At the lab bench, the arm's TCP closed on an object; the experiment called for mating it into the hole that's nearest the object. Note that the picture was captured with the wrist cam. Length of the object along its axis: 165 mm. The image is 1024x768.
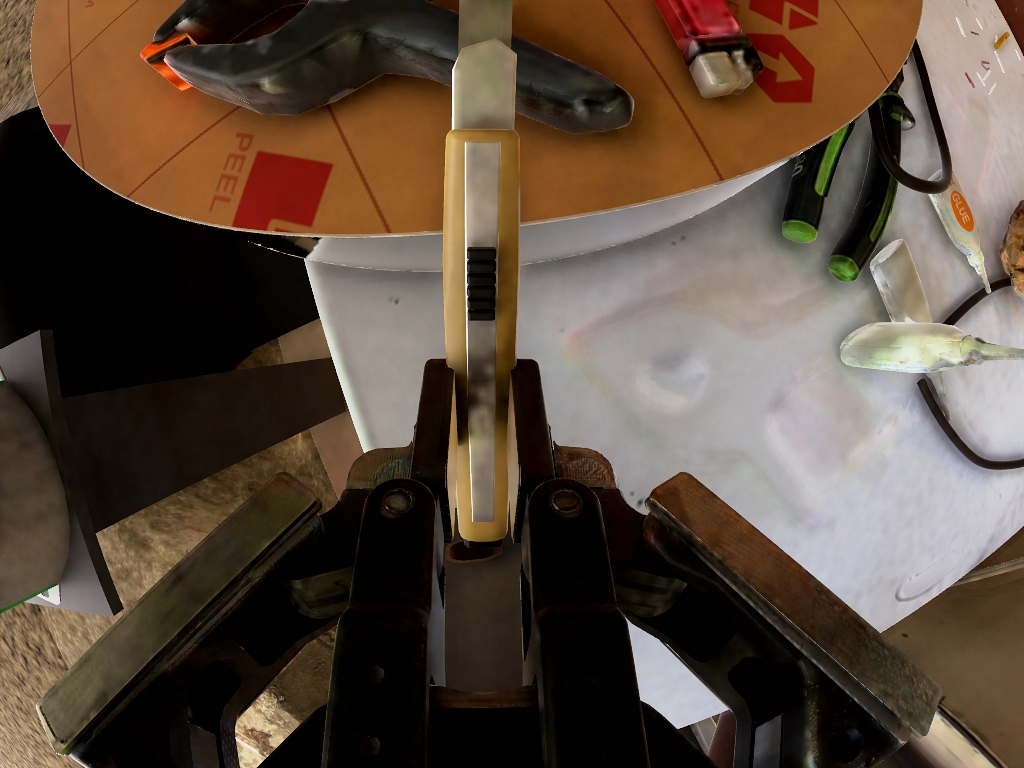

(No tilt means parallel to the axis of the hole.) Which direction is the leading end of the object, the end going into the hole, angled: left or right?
left
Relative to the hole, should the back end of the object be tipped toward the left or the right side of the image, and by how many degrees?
Toward the left side, 7 degrees
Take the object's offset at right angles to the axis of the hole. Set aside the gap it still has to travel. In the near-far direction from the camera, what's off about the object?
It's too near the camera.
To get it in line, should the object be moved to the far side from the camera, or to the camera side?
To the far side from the camera, 1 mm.
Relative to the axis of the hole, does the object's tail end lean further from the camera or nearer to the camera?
Nearer
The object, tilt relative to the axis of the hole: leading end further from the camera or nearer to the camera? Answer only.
Further
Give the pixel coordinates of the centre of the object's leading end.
(483, 541)
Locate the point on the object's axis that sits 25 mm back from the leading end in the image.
(482, 487)
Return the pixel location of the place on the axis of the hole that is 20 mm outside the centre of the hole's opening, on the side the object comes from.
(461, 500)
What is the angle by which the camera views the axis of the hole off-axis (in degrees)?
49 degrees
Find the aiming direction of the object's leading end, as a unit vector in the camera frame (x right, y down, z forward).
[-0.03, 0.82, 0.58]
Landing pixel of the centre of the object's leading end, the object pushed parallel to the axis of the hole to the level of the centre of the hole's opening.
(485, 549)
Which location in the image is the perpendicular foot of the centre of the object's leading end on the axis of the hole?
(471, 541)
